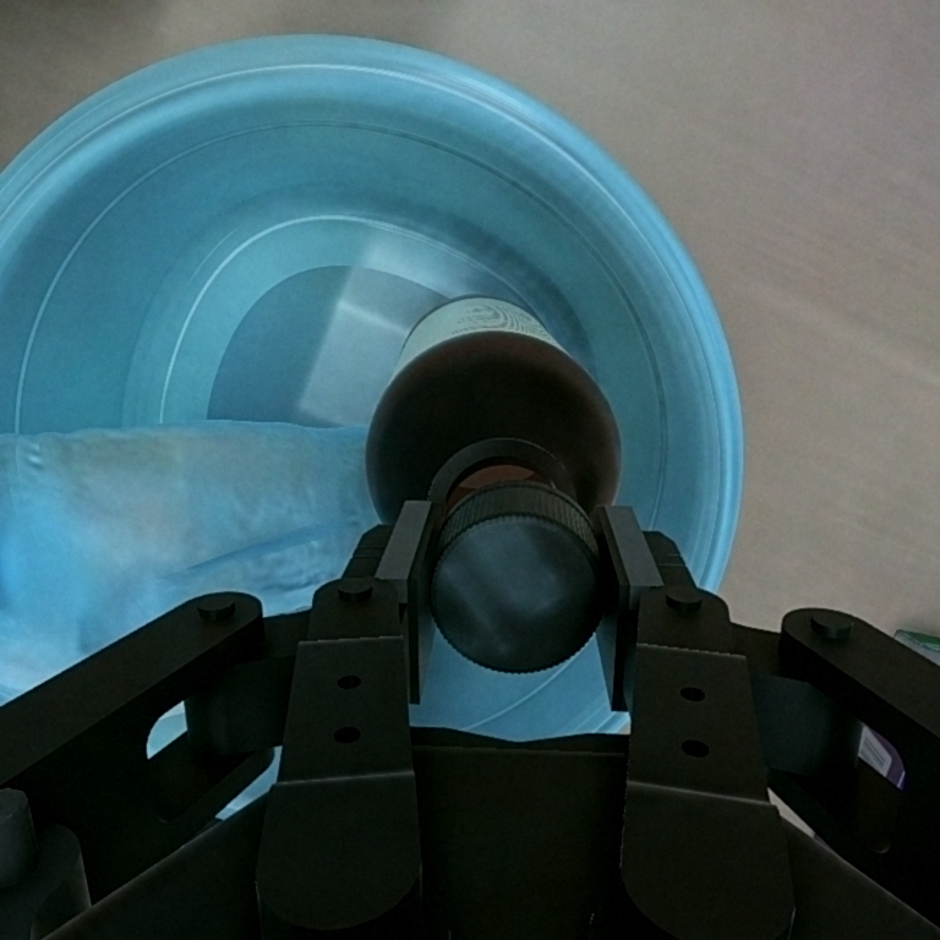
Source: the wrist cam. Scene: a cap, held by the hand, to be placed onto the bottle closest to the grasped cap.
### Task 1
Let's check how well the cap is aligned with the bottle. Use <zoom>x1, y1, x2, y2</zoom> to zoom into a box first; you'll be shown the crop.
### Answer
<zoom>340, 360, 670, 690</zoom>
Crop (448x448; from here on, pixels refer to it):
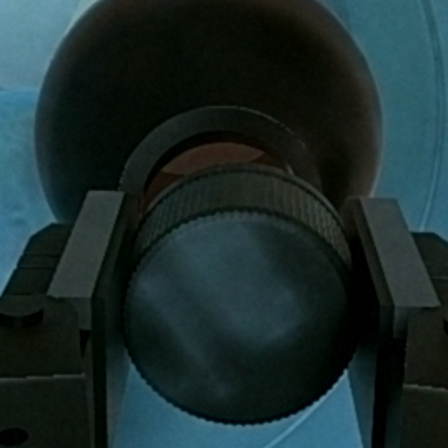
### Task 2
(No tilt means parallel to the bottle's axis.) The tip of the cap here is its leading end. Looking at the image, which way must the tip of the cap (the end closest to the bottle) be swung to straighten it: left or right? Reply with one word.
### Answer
left
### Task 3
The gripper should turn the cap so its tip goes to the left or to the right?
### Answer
So the tip goes to the left.
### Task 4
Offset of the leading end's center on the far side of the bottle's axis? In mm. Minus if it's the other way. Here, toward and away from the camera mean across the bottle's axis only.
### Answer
1.8
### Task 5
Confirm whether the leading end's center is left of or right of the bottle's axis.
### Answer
right
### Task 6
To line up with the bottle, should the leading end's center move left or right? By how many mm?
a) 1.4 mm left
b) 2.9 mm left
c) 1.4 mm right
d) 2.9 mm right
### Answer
a
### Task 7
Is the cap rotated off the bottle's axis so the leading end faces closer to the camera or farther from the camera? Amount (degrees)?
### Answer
farther, 1 deg
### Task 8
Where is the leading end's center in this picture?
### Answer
[240, 267]
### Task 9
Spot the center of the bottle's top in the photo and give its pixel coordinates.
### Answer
[220, 206]
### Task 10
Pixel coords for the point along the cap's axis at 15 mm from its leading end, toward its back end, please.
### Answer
[239, 314]
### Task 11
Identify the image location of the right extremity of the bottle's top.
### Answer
[323, 190]
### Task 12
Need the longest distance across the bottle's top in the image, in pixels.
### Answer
207 px
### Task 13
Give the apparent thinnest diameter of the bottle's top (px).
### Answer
192 px
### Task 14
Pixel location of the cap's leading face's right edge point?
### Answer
[352, 253]
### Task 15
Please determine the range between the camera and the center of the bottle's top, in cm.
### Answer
17.2 cm
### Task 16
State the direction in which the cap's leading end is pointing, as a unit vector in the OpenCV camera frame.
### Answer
[0.06, -0.29, 0.96]
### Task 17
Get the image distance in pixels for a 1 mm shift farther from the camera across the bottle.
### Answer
6.0
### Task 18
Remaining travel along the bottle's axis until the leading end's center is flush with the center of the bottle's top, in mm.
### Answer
20.7 mm
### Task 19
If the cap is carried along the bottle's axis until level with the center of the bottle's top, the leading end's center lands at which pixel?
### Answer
[231, 215]
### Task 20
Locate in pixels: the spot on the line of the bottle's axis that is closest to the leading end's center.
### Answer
[228, 258]
